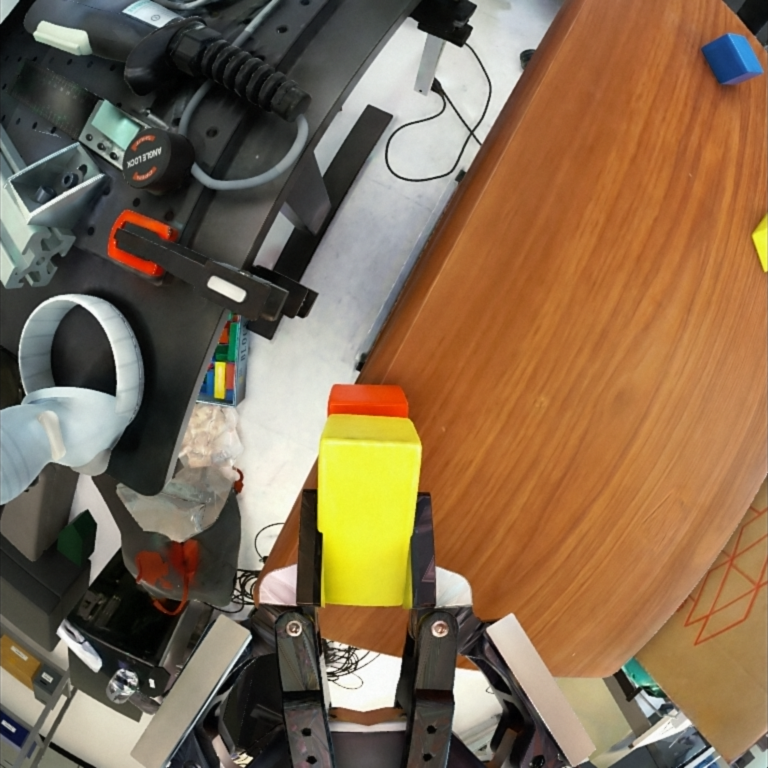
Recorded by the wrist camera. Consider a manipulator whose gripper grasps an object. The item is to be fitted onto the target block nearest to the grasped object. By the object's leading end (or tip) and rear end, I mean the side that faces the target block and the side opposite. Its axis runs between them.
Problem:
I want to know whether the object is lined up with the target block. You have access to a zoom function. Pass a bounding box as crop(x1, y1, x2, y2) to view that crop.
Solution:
crop(230, 350, 530, 650)
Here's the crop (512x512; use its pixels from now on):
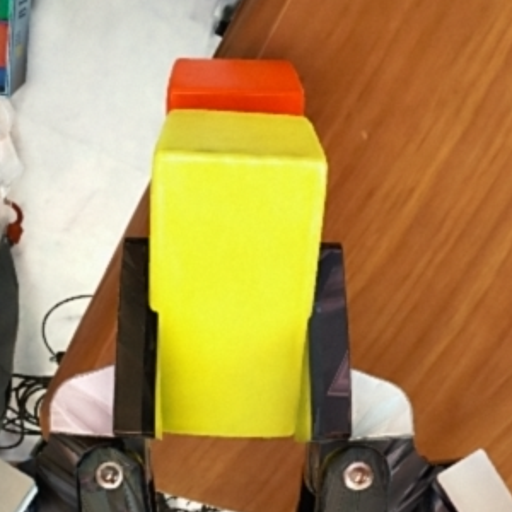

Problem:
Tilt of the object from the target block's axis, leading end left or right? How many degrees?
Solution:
right, 1°

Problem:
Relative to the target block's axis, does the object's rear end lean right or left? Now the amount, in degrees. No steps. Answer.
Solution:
left, 1°

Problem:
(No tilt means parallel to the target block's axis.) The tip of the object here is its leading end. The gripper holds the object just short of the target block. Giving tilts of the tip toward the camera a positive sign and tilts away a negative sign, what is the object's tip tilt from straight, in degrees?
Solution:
-4°

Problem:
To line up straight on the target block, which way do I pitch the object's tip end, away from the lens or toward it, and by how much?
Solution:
Toward the lens, 4°

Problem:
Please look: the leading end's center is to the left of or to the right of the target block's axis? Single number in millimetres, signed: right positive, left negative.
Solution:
-0.3

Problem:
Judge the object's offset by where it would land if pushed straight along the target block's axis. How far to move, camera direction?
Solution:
3.1 mm toward the camera.

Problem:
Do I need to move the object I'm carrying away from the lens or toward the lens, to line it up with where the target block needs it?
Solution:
I need to move it toward the lens.

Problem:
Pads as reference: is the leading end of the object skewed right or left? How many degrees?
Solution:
right, 1°

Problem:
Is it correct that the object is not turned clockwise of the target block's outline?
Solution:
No

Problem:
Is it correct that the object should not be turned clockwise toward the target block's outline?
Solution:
Yes
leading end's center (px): (231, 244)
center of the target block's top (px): (231, 219)
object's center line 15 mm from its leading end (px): (231, 277)
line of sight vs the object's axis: 26°
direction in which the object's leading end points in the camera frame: [-0.05, -0.16, 0.98]
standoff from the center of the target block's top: 6.1 mm
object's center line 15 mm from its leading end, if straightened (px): (232, 281)
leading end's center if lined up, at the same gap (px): (231, 232)
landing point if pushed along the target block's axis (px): (230, 231)
